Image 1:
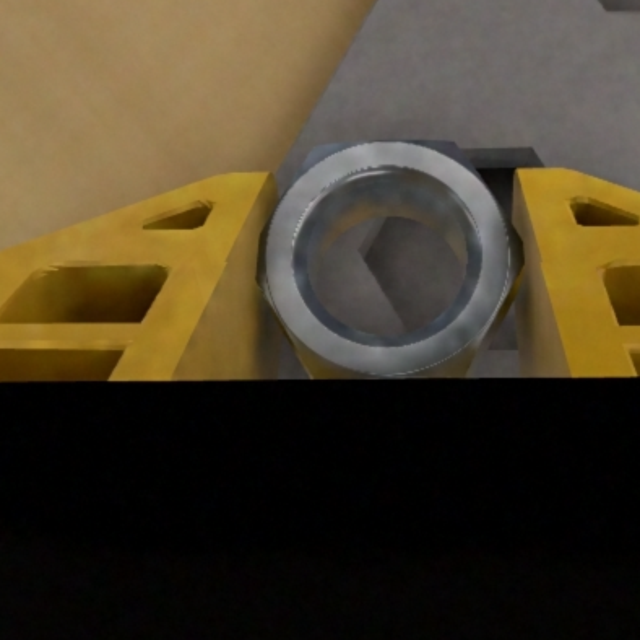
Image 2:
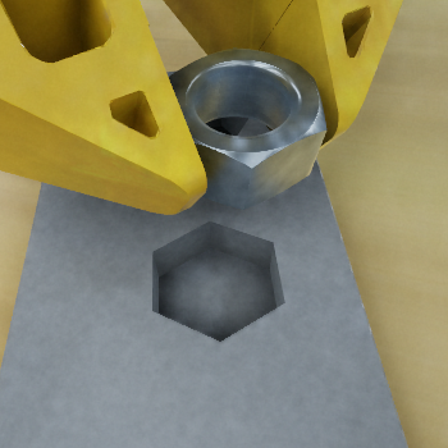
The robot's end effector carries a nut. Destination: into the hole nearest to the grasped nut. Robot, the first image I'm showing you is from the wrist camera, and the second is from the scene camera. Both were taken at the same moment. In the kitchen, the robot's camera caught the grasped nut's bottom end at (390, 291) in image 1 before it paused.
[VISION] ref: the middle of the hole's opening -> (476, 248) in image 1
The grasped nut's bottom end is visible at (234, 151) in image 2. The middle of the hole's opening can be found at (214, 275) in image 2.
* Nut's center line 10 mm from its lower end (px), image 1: (386, 259)
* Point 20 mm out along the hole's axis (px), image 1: (489, 211)
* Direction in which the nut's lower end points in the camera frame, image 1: [0.07, 0.28, 0.96]
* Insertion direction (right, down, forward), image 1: [0.05, 0.14, 0.99]
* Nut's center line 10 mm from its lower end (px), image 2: (241, 105)
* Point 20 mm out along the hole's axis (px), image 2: (210, 204)
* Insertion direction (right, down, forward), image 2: [0.15, 0.59, 0.79]
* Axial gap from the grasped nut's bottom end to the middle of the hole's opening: 19.8 mm
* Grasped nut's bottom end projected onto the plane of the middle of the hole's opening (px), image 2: (234, 226)
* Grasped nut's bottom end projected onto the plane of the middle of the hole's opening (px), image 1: (391, 315)

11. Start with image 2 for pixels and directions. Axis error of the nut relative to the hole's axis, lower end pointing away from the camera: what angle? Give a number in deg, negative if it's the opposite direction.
+6.2

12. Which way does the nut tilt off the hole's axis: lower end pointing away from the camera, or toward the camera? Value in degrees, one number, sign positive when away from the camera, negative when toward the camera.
+6.2

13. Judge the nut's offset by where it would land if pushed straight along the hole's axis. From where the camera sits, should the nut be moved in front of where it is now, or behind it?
in front

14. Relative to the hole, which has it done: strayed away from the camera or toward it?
away

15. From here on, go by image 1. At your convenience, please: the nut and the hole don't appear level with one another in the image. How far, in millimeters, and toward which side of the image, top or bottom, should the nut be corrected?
Toward the top, 7.8 mm
